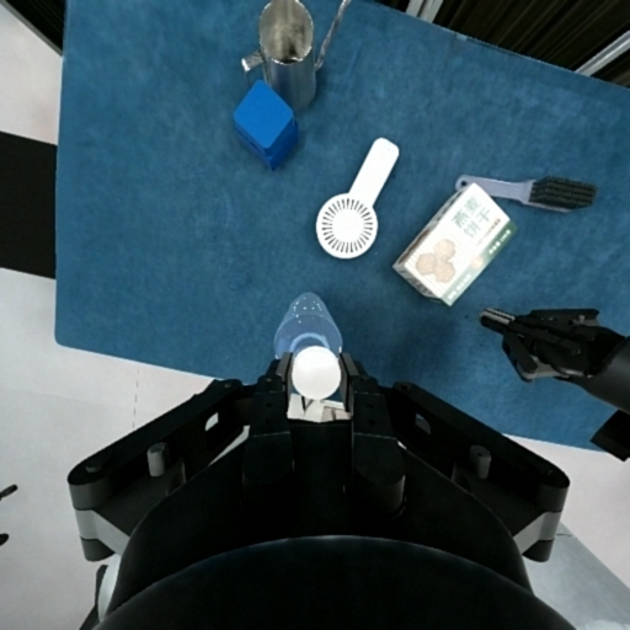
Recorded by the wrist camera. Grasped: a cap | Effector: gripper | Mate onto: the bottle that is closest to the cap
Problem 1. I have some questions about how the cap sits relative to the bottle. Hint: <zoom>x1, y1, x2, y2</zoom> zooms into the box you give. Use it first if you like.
<zoom>240, 280, 370, 410</zoom>
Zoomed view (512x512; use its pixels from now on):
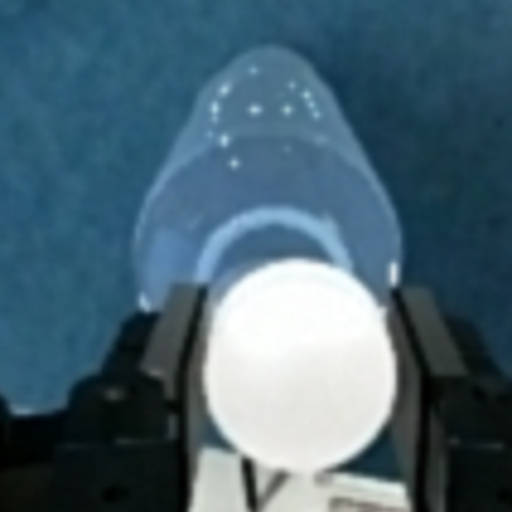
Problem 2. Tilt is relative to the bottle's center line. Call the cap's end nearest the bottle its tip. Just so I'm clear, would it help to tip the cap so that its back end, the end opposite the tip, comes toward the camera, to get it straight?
No
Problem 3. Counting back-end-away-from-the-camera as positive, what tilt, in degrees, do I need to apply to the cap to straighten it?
6 degrees
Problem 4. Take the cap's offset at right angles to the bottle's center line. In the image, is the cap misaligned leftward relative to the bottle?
No
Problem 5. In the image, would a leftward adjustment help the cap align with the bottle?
Yes
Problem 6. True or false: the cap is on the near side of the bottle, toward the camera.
False
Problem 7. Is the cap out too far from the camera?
Yes
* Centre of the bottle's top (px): [274, 287]
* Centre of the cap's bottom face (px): [298, 350]
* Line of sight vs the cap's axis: 19°
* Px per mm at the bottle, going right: 5.1
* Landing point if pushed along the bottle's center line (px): [294, 308]
